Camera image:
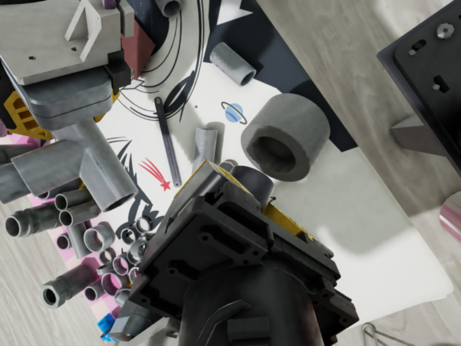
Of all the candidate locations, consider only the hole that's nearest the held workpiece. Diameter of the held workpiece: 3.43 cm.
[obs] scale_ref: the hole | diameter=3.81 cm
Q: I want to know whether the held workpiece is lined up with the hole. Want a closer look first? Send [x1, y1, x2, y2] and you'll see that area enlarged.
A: [210, 120, 310, 220]
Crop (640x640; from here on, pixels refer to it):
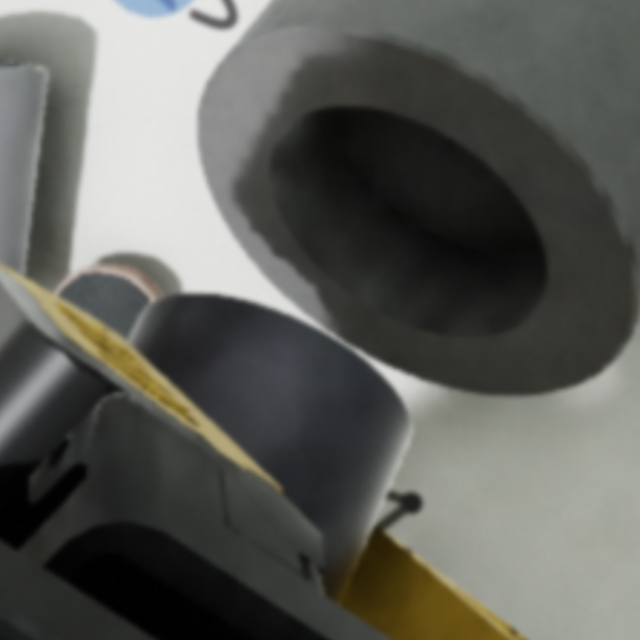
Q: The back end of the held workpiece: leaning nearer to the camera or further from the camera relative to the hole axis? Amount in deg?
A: further, 5 degrees
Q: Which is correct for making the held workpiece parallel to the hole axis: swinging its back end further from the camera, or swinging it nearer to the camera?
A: nearer
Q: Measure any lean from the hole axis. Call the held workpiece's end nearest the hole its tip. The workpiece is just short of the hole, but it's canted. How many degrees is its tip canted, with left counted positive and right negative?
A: +9°
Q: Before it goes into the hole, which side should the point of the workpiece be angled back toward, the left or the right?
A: It should be angled back toward the right.
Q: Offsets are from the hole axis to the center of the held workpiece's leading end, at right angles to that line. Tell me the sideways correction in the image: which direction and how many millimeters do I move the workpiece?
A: Right, 2.4 mm
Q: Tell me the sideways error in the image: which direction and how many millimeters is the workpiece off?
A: Left, 2.4 mm
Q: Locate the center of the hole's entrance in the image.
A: (403, 226)
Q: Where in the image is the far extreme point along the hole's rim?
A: (354, 297)
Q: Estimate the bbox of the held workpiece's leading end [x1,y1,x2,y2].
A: [141, 290, 413, 458]
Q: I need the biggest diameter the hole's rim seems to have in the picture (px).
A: 310 px
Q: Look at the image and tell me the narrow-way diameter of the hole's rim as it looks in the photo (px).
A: 185 px
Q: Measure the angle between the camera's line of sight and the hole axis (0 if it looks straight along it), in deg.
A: 54 degrees
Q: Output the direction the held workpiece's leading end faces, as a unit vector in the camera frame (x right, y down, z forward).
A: [0.42, -0.81, 0.40]
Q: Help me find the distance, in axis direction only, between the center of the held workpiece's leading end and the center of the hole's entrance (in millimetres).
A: 28.4 mm
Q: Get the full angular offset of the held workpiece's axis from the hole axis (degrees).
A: 10 degrees
